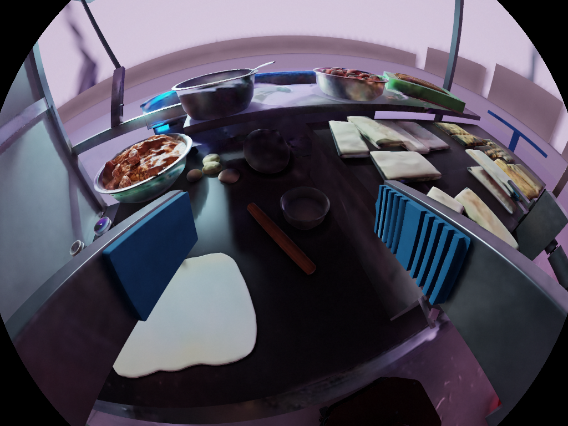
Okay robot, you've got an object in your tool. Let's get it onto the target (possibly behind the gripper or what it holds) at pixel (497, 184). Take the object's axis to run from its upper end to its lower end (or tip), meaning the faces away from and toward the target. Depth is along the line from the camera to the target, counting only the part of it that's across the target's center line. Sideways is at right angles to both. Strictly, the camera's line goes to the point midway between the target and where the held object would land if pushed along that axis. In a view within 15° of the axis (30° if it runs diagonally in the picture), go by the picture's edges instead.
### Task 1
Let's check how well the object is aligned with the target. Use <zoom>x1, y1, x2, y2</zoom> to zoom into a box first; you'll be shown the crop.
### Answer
<zoom>430, 120, 530, 220</zoom>
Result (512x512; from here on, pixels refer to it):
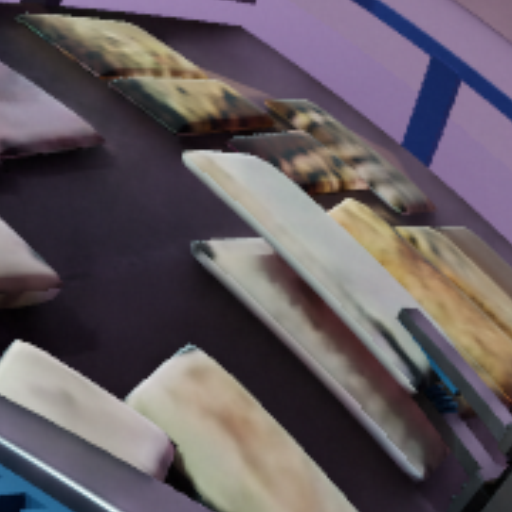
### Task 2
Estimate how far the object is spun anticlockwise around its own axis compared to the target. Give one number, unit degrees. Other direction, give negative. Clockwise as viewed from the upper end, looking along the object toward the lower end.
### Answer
-6
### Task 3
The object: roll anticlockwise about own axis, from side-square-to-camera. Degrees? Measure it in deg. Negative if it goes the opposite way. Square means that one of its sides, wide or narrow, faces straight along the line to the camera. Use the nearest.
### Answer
-19
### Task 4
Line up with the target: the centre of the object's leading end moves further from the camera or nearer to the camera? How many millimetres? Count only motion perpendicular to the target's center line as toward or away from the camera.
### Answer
Hard to tell from this view: probably between 2.0 mm nearer and 18.0 mm further. I'd look again from closer, or from another side.
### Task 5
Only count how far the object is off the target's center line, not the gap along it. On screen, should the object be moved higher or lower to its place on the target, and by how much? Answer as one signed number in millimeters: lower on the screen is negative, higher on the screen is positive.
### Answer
-27.3 mm
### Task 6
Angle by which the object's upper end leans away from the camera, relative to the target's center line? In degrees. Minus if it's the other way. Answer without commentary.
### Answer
1
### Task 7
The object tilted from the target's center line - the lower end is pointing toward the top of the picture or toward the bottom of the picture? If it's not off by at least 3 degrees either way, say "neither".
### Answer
neither
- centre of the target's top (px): x=347, y=330
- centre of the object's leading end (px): x=324, y=268
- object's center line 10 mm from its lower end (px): x=333, y=252
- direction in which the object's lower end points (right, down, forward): [0.01, 0.68, 0.73]
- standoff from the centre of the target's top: 22.8 mm
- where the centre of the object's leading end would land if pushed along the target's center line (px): x=304, y=304
